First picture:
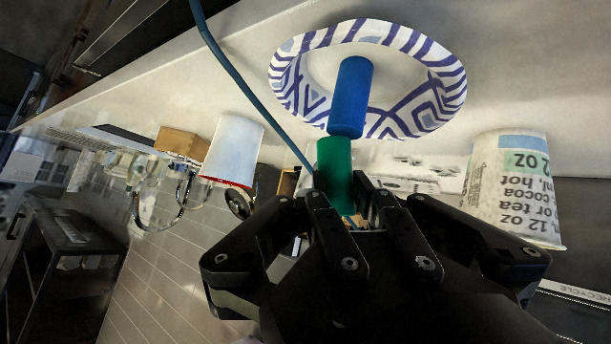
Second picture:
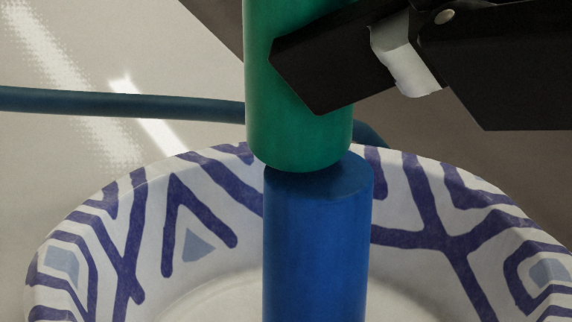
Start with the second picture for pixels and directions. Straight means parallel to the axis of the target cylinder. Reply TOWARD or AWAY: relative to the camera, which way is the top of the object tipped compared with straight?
TOWARD
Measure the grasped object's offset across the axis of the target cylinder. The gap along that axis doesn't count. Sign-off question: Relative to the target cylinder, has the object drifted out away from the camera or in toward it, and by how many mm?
Out away from the camera, 7 mm
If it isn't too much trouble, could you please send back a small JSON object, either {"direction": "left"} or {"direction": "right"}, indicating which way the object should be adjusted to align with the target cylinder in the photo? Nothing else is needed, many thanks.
{"direction": "right"}
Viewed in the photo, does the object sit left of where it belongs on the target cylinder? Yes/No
Yes
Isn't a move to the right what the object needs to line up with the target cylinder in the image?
Yes
